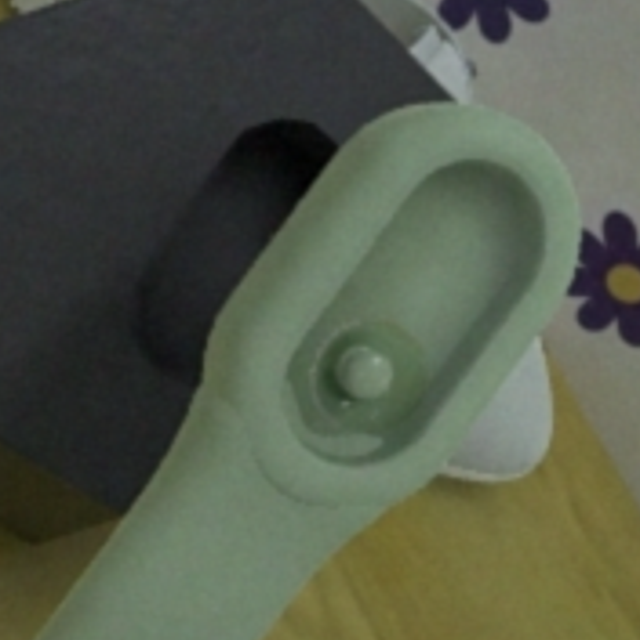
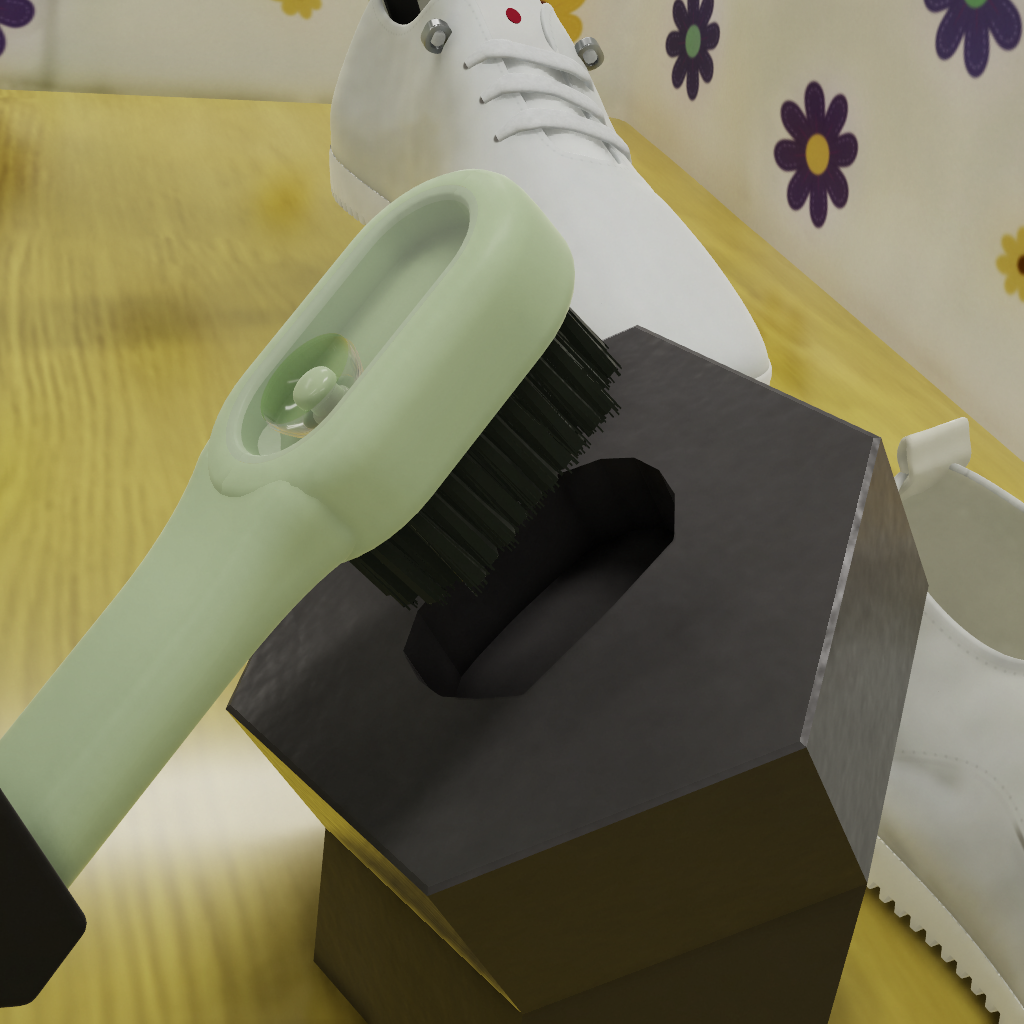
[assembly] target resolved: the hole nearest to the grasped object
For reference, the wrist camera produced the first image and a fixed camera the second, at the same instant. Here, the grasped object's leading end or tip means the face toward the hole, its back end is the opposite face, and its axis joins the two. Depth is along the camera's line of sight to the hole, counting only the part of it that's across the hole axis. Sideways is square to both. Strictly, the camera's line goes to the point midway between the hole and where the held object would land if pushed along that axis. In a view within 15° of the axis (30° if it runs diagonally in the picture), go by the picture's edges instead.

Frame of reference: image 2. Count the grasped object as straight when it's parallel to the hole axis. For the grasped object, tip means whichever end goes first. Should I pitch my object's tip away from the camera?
Yes.

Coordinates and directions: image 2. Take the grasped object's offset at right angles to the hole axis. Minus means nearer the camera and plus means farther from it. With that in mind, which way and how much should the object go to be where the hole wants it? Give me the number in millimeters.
+4 mm

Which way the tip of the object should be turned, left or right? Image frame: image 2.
It should be turned to the left.

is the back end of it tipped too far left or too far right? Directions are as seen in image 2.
left

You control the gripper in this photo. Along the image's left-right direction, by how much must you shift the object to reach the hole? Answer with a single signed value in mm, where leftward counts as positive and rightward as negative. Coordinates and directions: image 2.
+3 mm
